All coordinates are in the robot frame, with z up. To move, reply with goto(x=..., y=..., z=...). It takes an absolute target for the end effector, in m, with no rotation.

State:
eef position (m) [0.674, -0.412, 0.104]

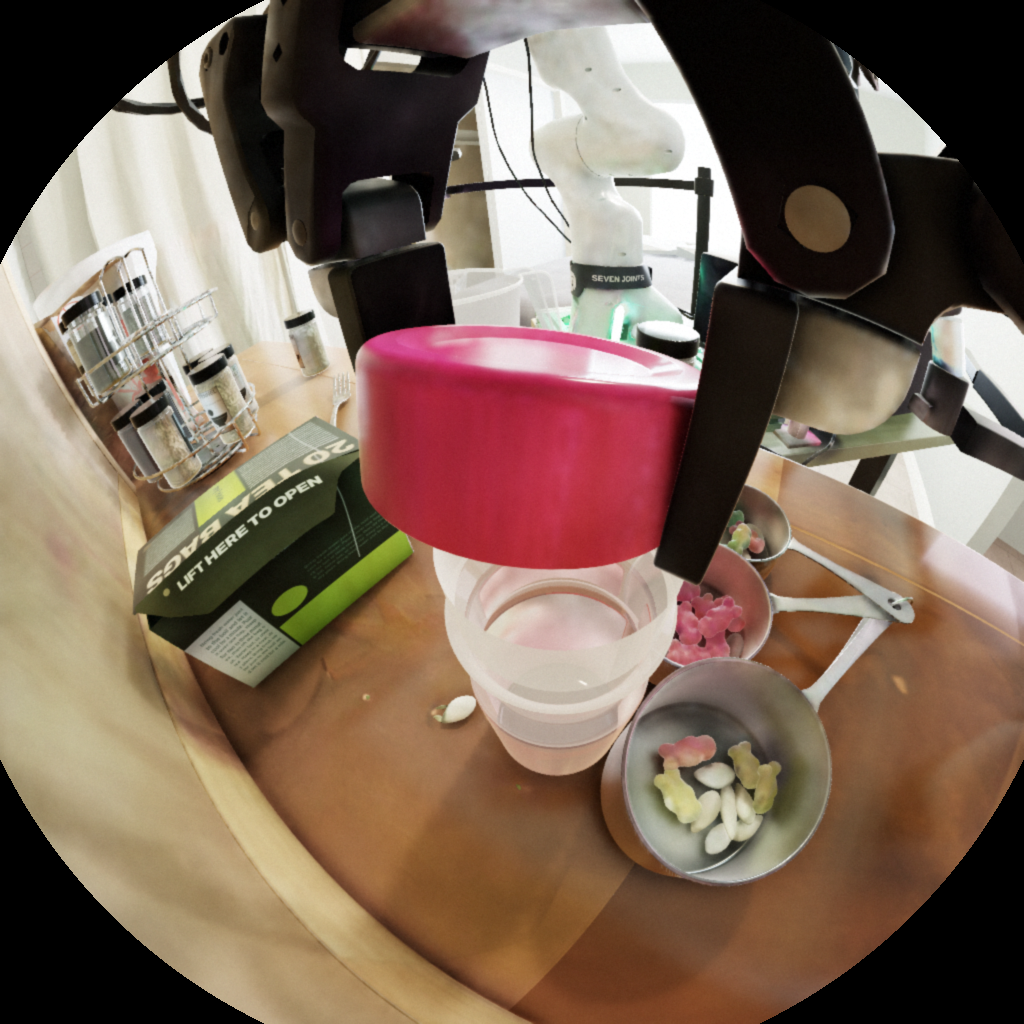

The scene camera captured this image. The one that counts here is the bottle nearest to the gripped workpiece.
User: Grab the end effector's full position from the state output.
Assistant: [0.674, -0.412, 0.104]
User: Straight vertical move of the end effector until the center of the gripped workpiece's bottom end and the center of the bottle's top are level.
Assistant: goto(x=0.674, y=-0.412, z=0.074)
